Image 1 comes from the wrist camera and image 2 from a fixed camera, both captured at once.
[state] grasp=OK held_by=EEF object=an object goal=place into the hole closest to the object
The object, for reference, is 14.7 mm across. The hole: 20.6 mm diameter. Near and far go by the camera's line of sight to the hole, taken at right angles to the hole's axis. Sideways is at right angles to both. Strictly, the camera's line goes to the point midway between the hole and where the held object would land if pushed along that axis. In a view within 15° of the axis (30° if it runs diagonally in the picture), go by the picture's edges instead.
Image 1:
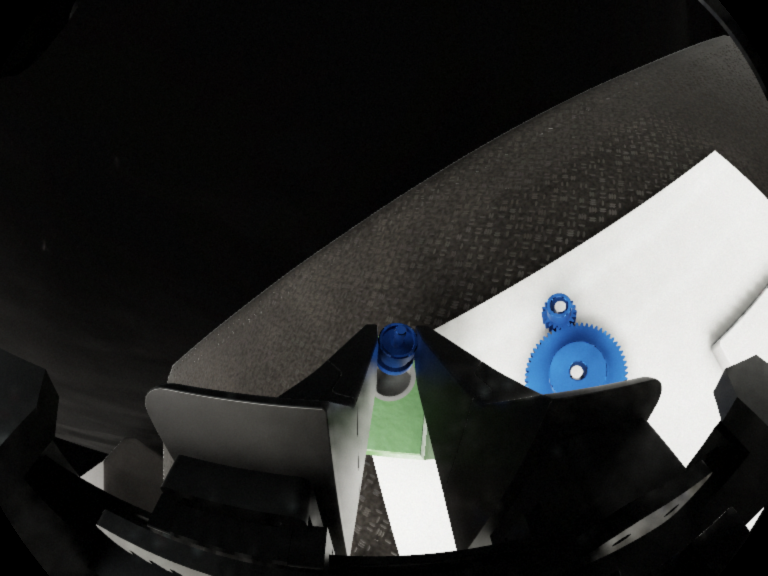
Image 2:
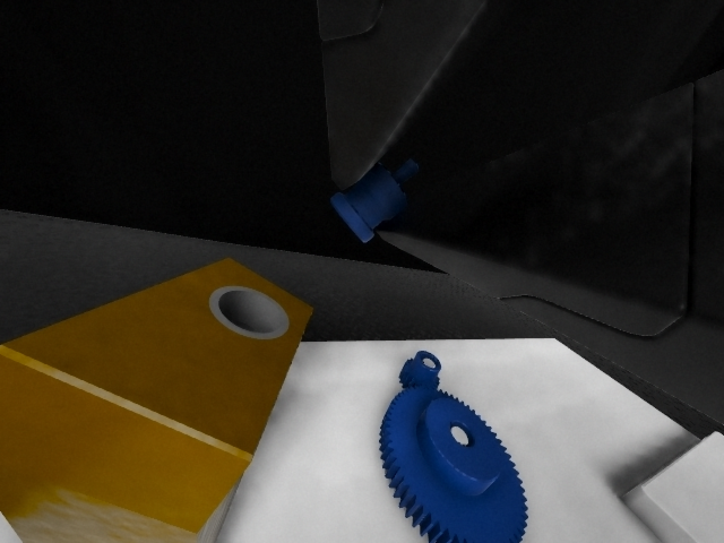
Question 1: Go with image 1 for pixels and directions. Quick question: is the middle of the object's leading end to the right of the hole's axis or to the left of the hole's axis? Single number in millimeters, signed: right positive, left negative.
4.8
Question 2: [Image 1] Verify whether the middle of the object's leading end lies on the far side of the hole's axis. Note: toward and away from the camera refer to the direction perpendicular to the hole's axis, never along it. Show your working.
Image 1: leading end at (393, 357), hole at (390, 377)
Image 2: leading end at (347, 222), hole at (253, 310)
Let g be the gap along the axis, d the offset away from image 1's camera, and s the offset to the right in image 1
s ≈ 4.8 mm
In image 1 it looks 6.2 mm out along the axis: 0.4 g + 0.92 d - 0.04 s = 6.2
In image 2 it looks 30.1 mm out along the axis: 0.84 g + 0.51 d + 0.2 s = 30.1
Solving: g = 41.4 mm, d = -11.1 mm
So: no
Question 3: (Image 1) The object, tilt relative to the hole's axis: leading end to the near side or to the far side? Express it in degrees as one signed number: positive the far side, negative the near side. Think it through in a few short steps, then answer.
Leading end at (393, 357)
20 mm back along its center line: (400, 333)
If it were straight, that would be at (383, 331)
The difference has a component of 6.9 px to the near side
At about 2.68 px/mm, that's 6.9 / 2.68 = 2.6 mm
Its tail end leans asin(2.6 / 20) = 7° that way, so its leading end points to the far side
So: 7
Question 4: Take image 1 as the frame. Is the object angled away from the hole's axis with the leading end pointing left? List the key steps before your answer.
Leading end at (393, 357)
20 mm back along its center line: (400, 333)
If it were straight, that would be at (383, 331)
The difference has a component of 14.6 px right
At about 3.13 px/mm, that's 14.6 / 3.13 = 4.7 mm
Its tail end leans asin(4.7 / 20) = 14° that way, so its leading end points left
So: yes
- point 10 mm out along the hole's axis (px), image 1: (387, 370)
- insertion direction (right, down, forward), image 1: [0.19, 0.61, 0.77]
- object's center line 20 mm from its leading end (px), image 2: (407, 170)
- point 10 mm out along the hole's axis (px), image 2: (267, 286)
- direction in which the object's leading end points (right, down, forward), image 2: [-0.77, 0.62, 0.15]
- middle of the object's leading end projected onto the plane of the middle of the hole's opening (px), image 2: (271, 337)
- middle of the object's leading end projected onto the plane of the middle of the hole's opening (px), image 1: (407, 391)
